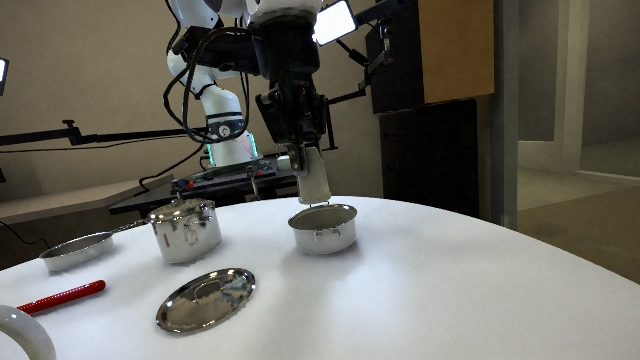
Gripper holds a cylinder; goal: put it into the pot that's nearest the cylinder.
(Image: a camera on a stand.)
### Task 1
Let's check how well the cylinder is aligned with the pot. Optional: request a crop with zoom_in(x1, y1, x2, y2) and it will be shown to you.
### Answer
zoom_in(240, 120, 380, 260)
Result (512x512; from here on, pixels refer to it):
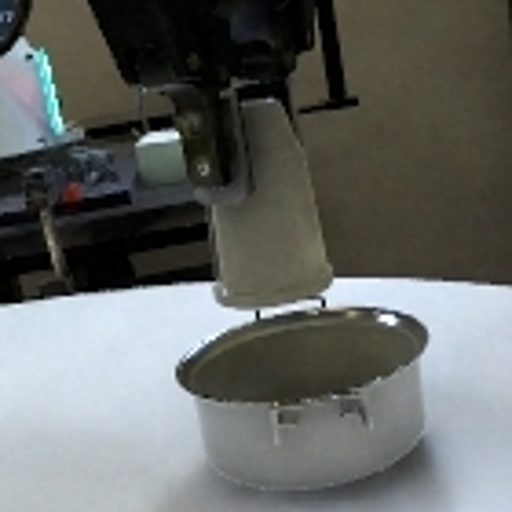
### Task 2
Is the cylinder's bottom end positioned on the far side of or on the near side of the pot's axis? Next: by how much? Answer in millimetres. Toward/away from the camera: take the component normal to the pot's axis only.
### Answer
Hard to tell from this view: somewhere between 15 mm to the near side and 2 mm to the far side. I'd look again from closer, or from another side.
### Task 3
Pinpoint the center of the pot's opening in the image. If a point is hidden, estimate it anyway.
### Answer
[301, 349]
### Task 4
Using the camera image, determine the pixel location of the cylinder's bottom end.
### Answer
[274, 290]
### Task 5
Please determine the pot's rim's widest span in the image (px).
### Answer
245 px
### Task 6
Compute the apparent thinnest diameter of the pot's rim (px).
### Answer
84 px
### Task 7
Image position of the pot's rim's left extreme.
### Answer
[181, 369]
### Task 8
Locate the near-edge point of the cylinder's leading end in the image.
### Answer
[277, 308]
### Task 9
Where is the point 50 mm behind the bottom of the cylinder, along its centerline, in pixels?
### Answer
[252, 161]
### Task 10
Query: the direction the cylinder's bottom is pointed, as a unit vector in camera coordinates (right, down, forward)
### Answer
[0.16, 0.97, 0.21]
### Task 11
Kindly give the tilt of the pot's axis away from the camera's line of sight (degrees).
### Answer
70°
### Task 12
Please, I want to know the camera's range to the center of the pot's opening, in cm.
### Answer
36.1 cm
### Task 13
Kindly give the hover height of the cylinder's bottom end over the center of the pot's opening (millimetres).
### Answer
27 mm
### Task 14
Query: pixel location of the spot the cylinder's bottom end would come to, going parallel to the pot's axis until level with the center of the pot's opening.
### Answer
[286, 357]
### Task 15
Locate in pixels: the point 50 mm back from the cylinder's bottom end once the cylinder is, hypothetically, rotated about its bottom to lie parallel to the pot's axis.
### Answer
[252, 160]
